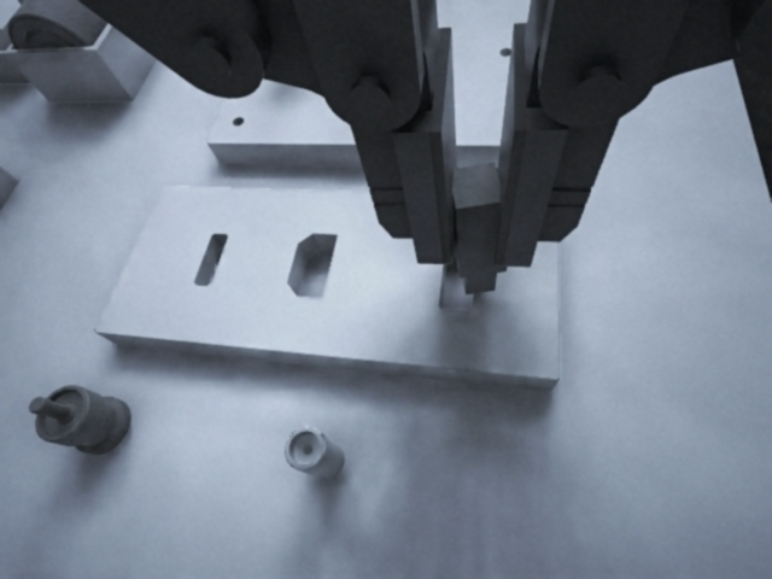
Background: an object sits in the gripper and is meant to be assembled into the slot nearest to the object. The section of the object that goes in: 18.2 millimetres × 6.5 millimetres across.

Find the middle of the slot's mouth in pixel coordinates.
(458, 272)
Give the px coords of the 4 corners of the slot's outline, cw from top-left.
(446, 238), (477, 239), (472, 310), (438, 308)
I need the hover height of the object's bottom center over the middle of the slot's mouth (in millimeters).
3.9 mm
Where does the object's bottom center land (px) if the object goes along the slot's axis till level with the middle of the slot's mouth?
(472, 267)
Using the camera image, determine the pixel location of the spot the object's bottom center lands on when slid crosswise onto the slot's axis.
(458, 264)
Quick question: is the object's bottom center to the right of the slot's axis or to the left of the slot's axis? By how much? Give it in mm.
Right, 3.3 mm
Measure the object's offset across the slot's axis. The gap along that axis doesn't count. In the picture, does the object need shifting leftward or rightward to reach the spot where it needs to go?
It needs shifting leftward.
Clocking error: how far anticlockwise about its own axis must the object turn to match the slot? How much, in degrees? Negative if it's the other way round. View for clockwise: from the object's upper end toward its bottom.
-13.7
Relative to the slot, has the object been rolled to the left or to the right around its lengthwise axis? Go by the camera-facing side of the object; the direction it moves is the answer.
Right
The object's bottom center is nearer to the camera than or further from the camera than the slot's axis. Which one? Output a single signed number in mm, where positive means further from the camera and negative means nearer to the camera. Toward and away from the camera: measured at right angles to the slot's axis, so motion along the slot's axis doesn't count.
1.6
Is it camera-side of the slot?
No.
